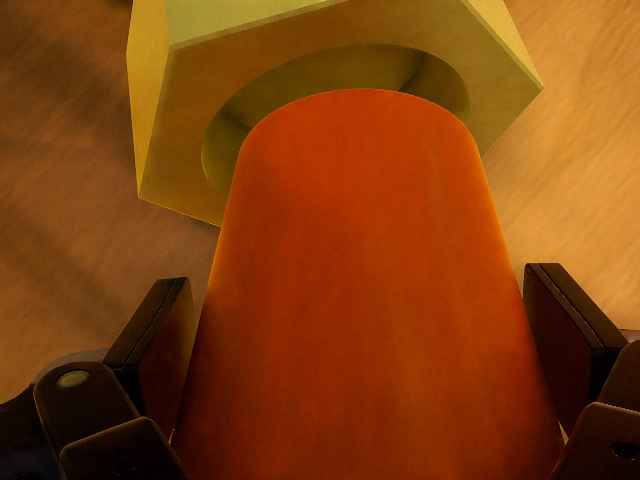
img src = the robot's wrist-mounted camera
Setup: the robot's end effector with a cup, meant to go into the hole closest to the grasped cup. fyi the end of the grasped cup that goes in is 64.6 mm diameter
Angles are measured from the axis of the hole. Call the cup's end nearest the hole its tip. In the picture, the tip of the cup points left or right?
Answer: right
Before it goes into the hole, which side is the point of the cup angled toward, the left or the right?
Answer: It's angled toward the right.
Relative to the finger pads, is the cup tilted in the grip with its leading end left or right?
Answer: right
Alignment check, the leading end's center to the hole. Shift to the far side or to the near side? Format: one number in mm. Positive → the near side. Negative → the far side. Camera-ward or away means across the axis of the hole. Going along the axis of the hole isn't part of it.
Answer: -4
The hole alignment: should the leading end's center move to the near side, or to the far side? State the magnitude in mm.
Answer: far side, 4 mm
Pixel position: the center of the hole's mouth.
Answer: (338, 145)
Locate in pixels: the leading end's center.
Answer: (356, 156)
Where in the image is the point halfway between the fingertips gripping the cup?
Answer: (355, 295)
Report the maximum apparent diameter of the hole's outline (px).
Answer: 276 px
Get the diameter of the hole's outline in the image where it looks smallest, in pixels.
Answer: 162 px
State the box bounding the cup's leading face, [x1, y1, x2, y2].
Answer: [244, 82, 470, 210]
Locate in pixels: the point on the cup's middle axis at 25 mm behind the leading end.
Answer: (358, 249)
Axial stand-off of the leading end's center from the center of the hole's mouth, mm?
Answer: 8 mm
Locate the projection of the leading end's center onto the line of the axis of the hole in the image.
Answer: (344, 170)
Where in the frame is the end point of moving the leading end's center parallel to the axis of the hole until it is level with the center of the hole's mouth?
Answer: (349, 131)
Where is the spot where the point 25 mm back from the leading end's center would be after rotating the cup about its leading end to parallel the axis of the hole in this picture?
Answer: (381, 245)
